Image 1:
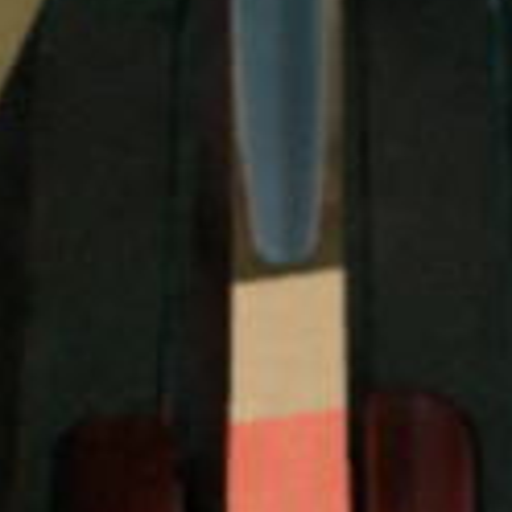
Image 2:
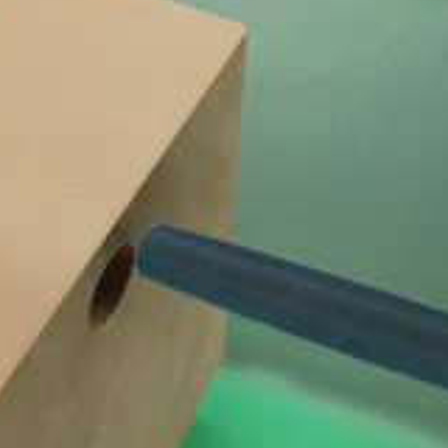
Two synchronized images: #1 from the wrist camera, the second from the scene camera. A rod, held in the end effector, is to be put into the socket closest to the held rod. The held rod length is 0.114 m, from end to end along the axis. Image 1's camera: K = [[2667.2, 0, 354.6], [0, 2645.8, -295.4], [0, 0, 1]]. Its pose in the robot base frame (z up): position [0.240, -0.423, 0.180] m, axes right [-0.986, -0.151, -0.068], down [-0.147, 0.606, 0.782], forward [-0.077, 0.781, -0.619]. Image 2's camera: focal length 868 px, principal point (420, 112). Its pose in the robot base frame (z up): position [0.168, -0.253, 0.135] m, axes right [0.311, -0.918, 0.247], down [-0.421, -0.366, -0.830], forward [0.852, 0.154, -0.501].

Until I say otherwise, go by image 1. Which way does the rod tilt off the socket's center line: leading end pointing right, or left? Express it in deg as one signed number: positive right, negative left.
2
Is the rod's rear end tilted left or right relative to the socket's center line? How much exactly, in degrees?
2° left
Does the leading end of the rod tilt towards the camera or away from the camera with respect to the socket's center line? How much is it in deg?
1° towards
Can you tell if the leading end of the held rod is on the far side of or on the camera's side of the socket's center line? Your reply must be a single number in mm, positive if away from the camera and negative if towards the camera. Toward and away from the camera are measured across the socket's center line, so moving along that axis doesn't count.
-6.5
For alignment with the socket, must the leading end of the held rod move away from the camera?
yes
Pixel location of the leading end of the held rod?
(285, 242)
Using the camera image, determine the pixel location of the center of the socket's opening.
(286, 188)
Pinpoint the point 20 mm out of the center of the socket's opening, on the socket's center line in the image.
(290, 68)
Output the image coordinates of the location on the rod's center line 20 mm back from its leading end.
(281, 119)
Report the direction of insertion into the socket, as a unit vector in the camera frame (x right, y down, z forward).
[-0.03, 0.62, 0.78]
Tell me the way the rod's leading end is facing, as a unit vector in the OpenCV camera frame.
[-0.01, 0.63, 0.77]
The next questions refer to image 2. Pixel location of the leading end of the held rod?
(142, 246)
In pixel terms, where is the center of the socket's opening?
(112, 285)
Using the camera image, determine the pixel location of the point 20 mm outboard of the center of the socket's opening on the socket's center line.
(311, 355)
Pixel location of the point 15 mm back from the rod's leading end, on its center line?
(299, 299)
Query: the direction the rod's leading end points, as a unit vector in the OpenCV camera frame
[-0.95, -0.32, 0.02]
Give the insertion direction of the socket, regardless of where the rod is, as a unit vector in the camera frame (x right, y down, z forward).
[-0.95, -0.31, 0.05]
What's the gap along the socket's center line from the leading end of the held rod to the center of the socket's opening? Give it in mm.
2.7 mm
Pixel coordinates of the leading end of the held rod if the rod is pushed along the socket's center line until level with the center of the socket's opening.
(115, 236)
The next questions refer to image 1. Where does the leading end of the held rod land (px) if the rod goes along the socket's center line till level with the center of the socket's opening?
(284, 257)
